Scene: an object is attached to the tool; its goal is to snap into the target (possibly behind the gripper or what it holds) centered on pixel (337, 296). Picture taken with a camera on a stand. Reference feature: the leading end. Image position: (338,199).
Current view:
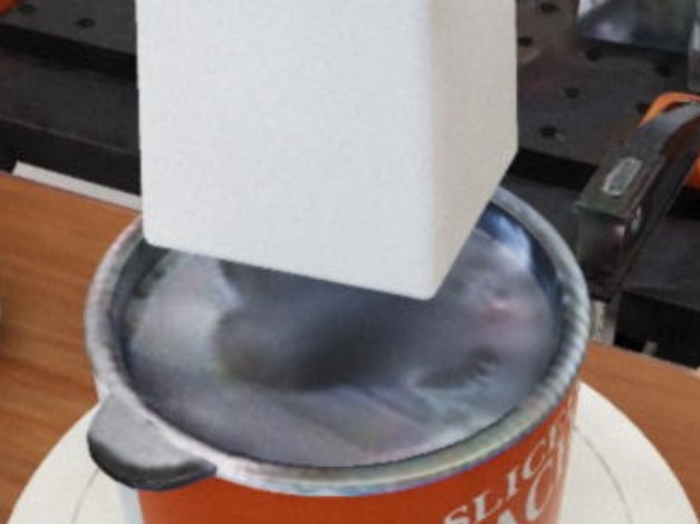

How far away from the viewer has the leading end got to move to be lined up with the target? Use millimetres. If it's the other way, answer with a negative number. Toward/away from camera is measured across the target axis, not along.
0

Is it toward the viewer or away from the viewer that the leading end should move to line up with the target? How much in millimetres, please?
0 mm

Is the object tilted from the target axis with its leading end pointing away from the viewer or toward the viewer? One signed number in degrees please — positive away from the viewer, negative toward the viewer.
-7

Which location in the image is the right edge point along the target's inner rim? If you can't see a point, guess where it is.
(562,291)

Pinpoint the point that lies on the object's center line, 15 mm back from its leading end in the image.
(336,83)

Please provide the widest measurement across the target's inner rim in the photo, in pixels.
452

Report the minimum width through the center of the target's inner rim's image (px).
301

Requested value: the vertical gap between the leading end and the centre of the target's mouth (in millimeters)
15

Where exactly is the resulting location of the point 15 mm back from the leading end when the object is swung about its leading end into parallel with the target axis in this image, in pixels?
(336,91)

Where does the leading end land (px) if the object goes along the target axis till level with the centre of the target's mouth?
(340,294)
